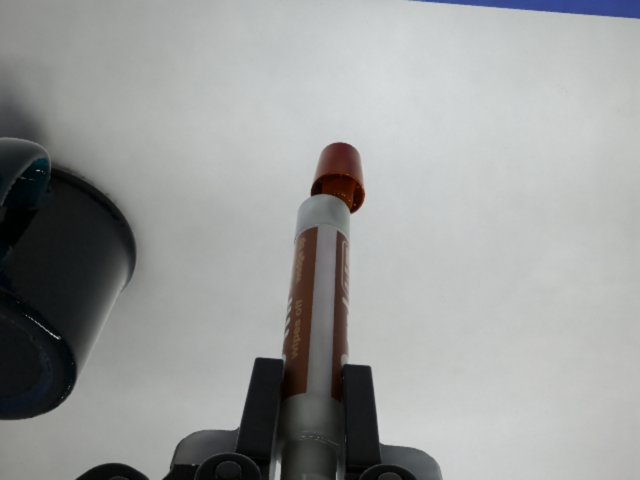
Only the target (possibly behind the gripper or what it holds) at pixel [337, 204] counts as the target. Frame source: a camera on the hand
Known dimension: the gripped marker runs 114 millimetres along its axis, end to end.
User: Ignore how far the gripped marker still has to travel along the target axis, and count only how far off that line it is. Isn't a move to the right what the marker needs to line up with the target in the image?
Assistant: Yes

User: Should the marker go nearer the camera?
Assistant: Yes
